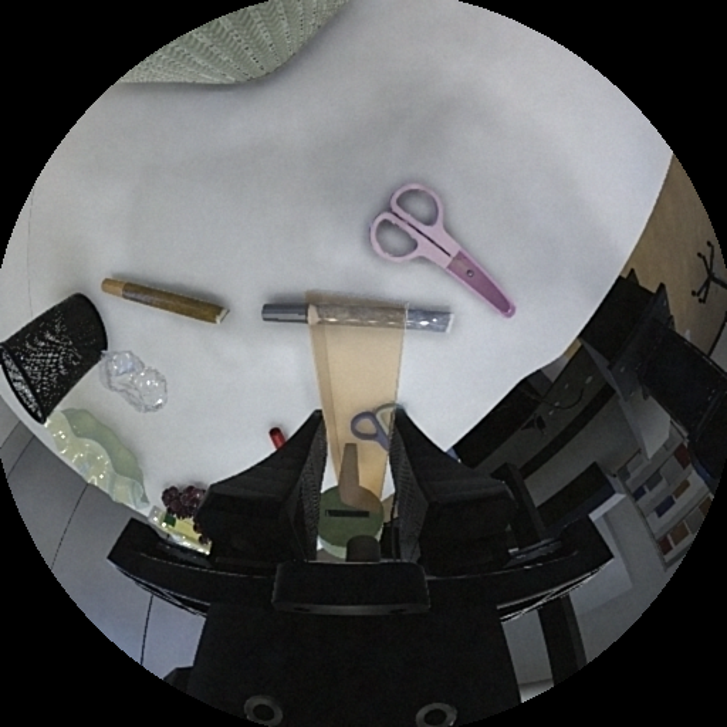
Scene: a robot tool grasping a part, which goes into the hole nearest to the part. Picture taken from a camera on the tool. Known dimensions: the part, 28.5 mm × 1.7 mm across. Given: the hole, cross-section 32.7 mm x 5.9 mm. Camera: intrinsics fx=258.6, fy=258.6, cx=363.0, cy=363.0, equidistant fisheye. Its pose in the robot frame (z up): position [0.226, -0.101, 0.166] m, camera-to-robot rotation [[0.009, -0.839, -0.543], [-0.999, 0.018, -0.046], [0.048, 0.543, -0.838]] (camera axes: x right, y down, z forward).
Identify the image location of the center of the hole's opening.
(347, 513)
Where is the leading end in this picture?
(359, 507)
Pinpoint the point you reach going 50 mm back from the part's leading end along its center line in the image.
(358, 481)
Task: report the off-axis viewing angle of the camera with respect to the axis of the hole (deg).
23.9°
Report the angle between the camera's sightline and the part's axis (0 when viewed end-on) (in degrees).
18.0°
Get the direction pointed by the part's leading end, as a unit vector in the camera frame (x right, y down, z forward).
[0.00, 0.76, 0.64]
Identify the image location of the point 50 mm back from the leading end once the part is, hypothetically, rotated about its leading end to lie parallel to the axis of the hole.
(359, 471)
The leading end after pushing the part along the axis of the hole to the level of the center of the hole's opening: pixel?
(359, 517)
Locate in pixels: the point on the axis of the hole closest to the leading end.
(346, 503)
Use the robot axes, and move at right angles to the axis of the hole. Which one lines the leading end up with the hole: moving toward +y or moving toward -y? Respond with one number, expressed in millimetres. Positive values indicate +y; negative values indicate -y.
10
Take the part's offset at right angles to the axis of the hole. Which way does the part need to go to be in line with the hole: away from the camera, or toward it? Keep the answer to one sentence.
It needs to go away from the camera.
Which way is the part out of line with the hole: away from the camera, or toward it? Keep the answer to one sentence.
It is out of line toward the camera.
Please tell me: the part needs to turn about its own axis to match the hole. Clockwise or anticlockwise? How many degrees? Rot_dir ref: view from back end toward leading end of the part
Anticlockwise, 17.9°
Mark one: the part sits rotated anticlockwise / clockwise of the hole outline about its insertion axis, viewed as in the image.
clockwise
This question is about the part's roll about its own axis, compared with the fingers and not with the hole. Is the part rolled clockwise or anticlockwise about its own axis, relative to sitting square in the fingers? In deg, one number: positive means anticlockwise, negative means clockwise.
-19.1
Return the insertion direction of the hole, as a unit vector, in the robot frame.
[-1.00, 0.00, 0.00]
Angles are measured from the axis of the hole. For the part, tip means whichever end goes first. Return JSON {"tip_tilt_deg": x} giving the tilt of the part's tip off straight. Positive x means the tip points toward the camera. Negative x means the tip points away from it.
{"tip_tilt_deg": -7.2}
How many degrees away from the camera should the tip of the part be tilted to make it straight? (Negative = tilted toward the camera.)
-7.2°
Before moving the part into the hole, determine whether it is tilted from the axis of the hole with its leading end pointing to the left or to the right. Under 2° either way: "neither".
neither
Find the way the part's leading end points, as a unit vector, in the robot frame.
[-0.99, -0.01, -0.13]
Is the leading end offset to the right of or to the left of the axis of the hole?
Right
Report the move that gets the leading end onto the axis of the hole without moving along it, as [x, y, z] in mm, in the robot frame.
[0.0, 10.0, -3.9]
